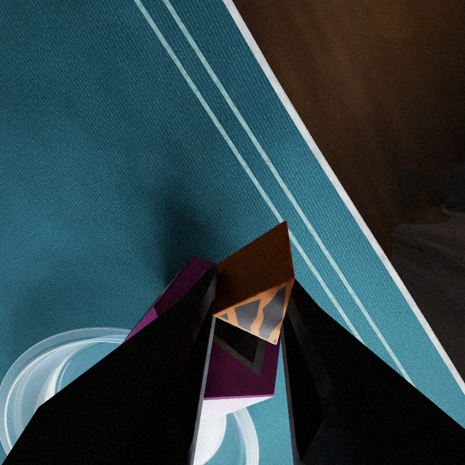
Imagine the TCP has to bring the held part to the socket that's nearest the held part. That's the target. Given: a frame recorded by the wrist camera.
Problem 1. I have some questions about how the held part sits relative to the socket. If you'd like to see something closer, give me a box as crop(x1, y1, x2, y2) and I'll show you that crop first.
crop(90, 140, 370, 420)
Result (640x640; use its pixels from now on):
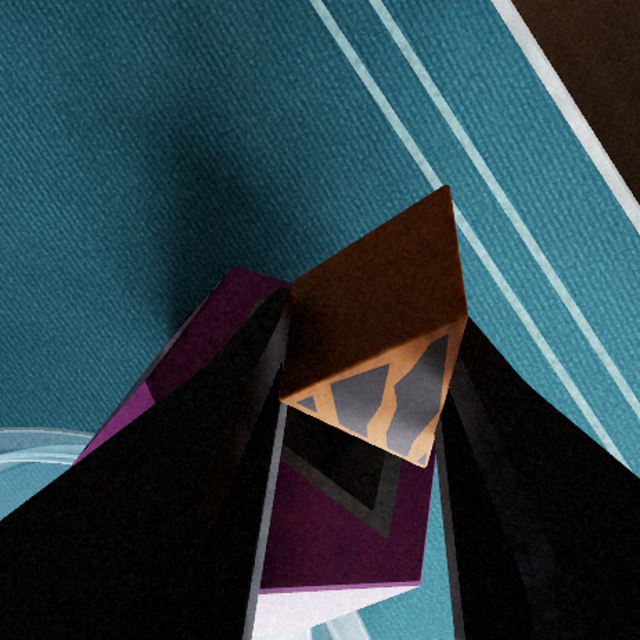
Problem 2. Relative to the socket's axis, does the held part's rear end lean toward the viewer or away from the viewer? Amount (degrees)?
away, 2°
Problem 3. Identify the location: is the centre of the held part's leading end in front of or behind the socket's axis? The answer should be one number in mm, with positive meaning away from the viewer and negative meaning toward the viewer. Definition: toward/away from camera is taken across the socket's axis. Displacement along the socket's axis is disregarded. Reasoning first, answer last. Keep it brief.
Leading end at (357, 374), socket at (317, 406)
Gap along the axis ≈ 19.9 mm
Pushed straight in, it lands at (306, 412)
Its miss has a component of 12.8 px toward the viewer
Scale that way ≈ 3.13 px/mm
Offset = 12.8 / 3.13 = 4.1 mm
=> -4.1
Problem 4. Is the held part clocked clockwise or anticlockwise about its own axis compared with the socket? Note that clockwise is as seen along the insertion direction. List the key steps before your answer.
Across its leading end, its midline runs from (356, 438) to (359, 319)
Matched to the socket, that would run from (339, 426) to (372, 331)
So it's rolled about 20° anticlockwise
=> anticlockwise
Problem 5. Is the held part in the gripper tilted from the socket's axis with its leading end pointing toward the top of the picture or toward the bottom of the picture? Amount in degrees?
up, 10°
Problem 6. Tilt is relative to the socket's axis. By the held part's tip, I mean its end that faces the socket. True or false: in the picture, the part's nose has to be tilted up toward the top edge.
False
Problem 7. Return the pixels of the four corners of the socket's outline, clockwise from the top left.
(270, 316), (394, 412), (373, 511), (223, 399)
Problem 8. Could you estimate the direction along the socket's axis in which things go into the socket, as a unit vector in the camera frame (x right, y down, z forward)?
[-0.57, 0.62, 0.53]
